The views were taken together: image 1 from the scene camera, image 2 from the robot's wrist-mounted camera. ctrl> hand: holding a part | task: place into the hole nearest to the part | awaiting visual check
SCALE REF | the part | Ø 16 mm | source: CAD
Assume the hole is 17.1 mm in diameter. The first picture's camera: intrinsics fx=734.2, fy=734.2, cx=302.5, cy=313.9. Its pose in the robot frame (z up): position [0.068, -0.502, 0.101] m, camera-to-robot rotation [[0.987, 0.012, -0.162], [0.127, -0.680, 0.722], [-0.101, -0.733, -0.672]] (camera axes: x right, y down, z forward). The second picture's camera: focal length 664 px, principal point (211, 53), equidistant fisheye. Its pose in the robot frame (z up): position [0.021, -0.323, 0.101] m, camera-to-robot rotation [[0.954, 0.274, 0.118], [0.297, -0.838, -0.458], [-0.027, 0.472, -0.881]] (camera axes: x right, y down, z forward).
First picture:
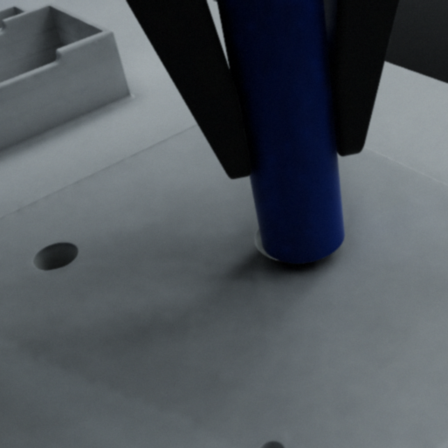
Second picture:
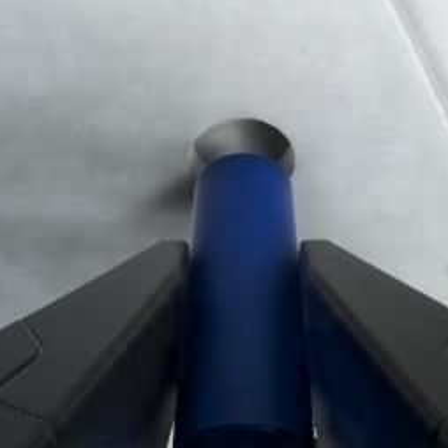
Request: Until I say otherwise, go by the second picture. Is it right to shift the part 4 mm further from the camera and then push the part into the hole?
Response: Not yet. That move goes the wrong way. Shift the part 4 mm nearer to the camera. Then push it straight in.
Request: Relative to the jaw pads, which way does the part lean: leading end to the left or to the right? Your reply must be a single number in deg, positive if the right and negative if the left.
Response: 0
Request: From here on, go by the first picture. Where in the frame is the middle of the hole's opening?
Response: (298, 234)
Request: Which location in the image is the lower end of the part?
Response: (303, 239)
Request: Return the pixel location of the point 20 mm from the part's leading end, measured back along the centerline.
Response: (290, 146)
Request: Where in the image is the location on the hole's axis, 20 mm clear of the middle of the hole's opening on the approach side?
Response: (286, 144)
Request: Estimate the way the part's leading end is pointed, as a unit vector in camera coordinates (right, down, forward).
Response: [0.11, 0.74, 0.66]
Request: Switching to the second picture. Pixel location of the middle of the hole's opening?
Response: (241, 163)
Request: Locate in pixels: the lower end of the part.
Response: (243, 190)
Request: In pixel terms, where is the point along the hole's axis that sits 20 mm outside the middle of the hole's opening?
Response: (242, 250)
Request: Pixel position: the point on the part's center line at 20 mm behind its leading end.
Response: (244, 279)
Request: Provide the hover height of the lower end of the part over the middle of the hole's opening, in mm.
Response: 2
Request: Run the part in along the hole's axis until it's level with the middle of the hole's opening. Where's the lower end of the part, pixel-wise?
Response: (243, 183)
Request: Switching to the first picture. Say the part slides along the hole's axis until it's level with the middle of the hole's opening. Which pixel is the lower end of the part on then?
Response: (304, 246)
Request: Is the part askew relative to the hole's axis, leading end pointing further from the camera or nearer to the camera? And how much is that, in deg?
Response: 1° nearer
